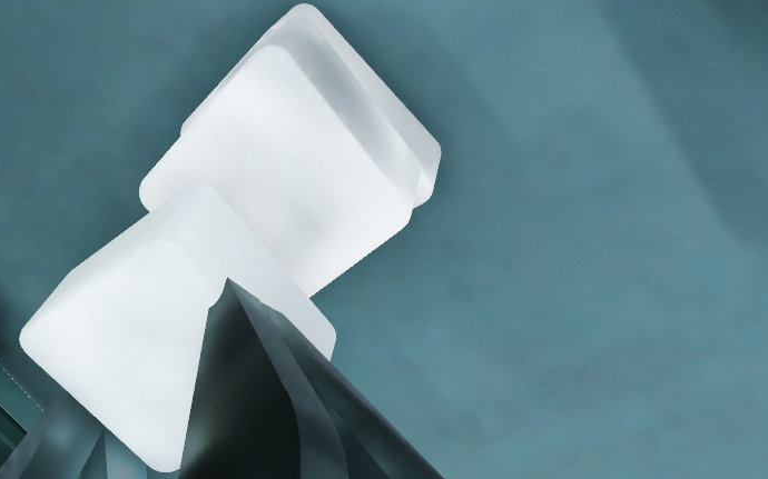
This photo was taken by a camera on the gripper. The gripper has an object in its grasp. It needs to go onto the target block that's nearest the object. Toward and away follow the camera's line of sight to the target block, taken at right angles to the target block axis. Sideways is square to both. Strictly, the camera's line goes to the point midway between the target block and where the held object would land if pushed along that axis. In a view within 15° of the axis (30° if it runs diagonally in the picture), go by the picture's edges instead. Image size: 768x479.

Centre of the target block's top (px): (267, 202)
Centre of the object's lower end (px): (198, 306)
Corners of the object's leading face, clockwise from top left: (61, 277), (201, 169), (345, 337), (196, 414)
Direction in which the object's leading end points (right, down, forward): [0.27, -0.59, 0.76]
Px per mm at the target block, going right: 5.5
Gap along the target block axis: 7.0 mm
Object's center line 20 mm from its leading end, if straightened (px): (161, 366)
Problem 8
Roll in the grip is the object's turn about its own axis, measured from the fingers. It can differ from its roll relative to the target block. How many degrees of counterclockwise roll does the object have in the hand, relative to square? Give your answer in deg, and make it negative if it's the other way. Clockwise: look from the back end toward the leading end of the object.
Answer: -0.5
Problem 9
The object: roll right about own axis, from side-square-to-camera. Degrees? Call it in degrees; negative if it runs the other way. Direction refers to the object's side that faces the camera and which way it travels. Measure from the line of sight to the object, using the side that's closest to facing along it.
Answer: 23.9
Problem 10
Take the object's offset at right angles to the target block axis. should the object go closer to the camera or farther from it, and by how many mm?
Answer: closer to the camera, 23.0 mm
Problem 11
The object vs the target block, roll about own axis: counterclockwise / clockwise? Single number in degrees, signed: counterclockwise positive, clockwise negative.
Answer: -6.3
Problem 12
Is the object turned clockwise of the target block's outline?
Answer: Yes.
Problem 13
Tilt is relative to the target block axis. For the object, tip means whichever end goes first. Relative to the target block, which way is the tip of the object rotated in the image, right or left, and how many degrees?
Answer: Left, 2.5 degrees
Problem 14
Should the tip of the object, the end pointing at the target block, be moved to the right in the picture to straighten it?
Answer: Yes
